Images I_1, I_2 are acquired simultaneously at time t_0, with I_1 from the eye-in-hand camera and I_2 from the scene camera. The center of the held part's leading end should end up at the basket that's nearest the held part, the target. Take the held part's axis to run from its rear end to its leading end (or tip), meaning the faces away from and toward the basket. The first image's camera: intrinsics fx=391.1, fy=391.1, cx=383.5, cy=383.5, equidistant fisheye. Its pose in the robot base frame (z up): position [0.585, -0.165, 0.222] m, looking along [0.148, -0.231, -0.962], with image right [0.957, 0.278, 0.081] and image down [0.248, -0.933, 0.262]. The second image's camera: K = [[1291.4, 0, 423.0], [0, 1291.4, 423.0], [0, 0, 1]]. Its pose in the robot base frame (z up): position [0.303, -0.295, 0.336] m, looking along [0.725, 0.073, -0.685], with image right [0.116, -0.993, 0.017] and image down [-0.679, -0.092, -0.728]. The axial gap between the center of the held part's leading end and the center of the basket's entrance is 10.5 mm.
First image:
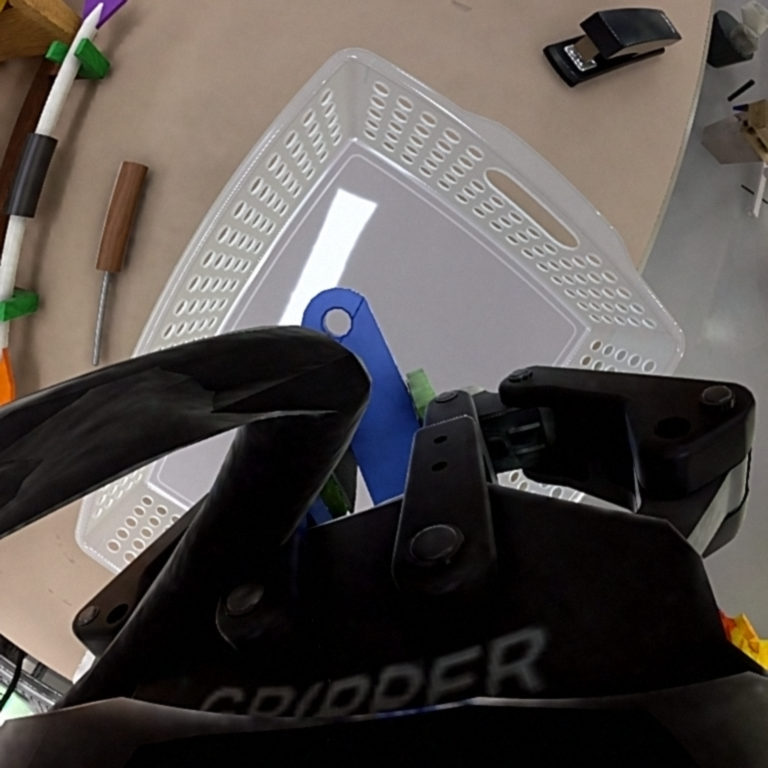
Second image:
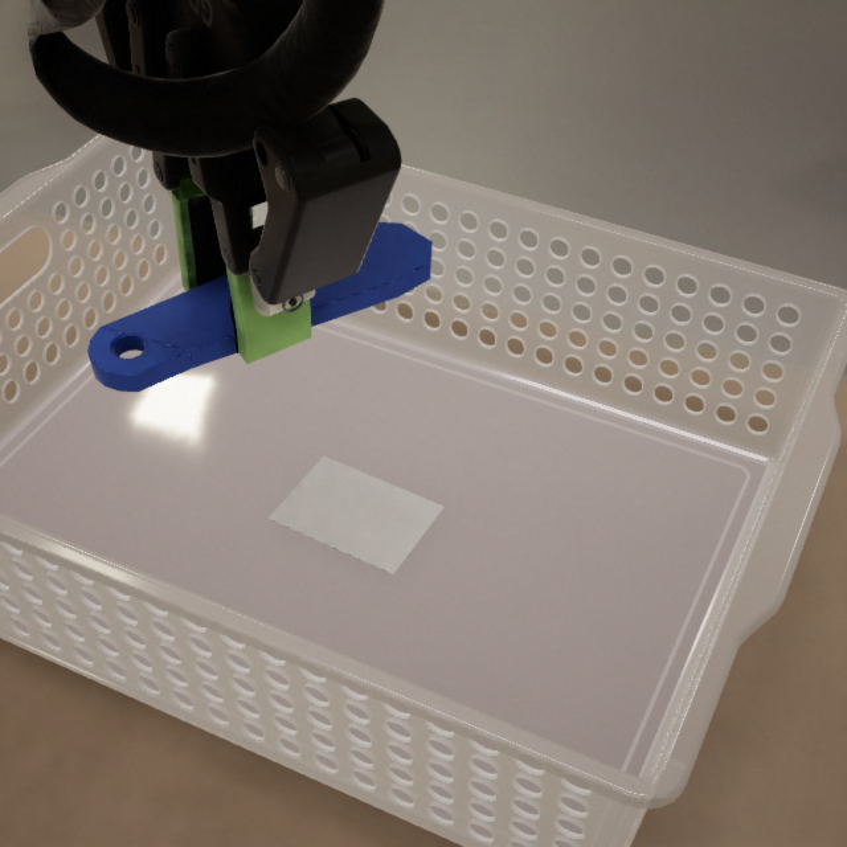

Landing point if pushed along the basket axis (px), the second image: (271, 340)
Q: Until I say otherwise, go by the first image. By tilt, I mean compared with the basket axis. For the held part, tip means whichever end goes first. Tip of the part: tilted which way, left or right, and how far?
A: 4° to the right
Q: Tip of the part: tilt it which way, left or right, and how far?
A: 4° to the left
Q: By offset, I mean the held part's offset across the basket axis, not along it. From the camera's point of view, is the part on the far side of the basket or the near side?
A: The near side
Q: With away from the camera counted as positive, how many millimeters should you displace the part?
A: 19.1 mm
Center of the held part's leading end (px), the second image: (269, 313)
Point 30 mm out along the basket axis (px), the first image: (361, 507)
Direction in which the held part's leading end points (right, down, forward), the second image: [-0.01, 0.67, 0.74]
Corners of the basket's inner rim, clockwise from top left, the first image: (350, 55), (680, 345), (372, 685), (80, 543)
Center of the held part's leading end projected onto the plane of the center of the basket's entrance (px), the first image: (380, 423)
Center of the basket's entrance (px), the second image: (338, 352)
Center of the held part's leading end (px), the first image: (382, 433)
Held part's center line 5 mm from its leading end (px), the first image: (382, 438)
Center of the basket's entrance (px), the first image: (359, 468)
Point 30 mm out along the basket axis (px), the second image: (335, 274)
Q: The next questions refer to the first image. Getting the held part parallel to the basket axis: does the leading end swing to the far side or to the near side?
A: Near side
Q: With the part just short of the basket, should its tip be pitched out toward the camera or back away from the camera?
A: Out toward the camera
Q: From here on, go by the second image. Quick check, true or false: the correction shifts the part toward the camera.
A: True
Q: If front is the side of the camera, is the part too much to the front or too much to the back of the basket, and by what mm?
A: Too much to the back, 7.8 mm.
